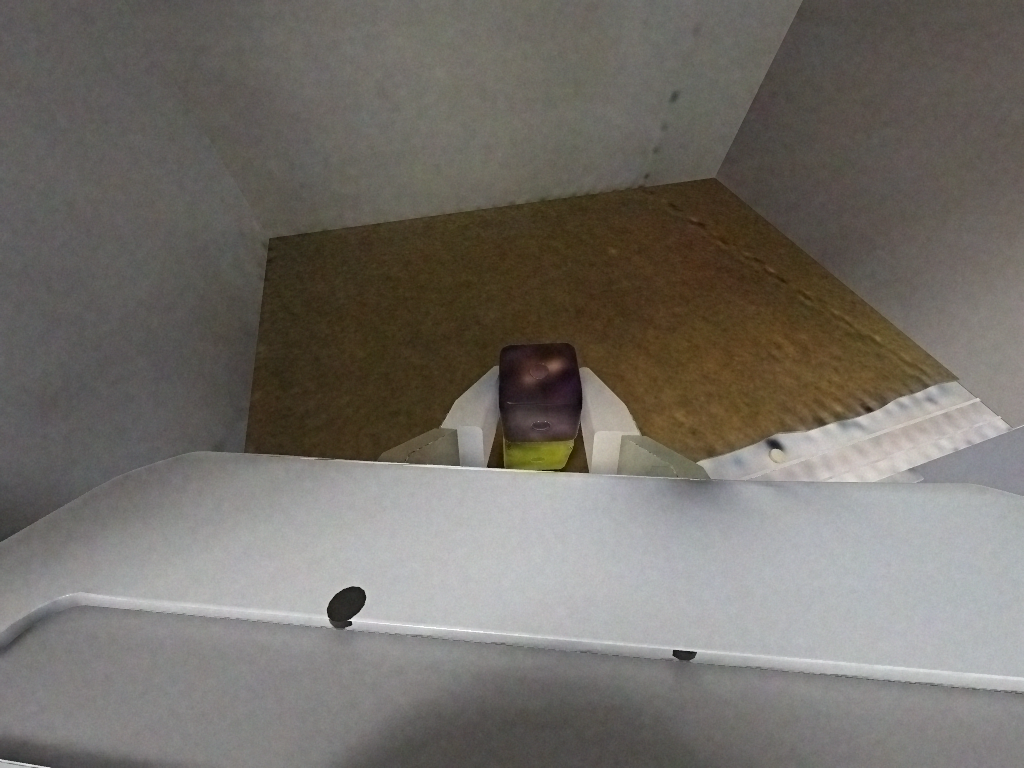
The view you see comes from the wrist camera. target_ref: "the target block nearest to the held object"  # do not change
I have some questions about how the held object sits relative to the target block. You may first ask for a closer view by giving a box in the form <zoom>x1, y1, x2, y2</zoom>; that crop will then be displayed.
<zoom>480, 360, 590, 470</zoom>
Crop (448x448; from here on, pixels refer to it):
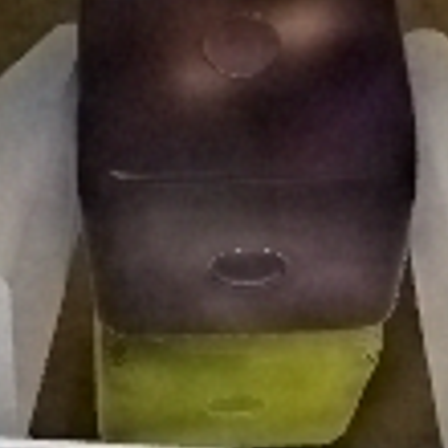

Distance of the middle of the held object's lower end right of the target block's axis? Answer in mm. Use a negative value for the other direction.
0.3

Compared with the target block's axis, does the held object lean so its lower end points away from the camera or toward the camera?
toward

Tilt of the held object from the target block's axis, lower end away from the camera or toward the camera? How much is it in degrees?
toward, 2.3°

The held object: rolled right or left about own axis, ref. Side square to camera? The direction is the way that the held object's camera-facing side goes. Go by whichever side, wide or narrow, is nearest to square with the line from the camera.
right

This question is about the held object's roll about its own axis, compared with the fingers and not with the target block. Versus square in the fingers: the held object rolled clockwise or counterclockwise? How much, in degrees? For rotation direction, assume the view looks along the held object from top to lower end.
counterclockwise, 5.1°

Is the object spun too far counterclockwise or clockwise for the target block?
Clockwise

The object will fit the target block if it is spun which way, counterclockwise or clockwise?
counterclockwise

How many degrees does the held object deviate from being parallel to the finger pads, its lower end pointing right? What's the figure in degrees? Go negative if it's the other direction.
-0.7

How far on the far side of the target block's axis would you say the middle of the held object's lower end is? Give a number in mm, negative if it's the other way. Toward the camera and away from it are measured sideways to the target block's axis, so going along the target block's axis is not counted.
0.1
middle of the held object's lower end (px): (236, 217)
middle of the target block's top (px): (232, 226)
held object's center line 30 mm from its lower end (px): (240, 74)
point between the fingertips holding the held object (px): (247, 90)
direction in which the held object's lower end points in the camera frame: [0.05, 0.59, 0.80]
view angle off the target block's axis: 28.6°
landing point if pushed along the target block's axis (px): (235, 226)
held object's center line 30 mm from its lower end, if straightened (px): (258, 86)
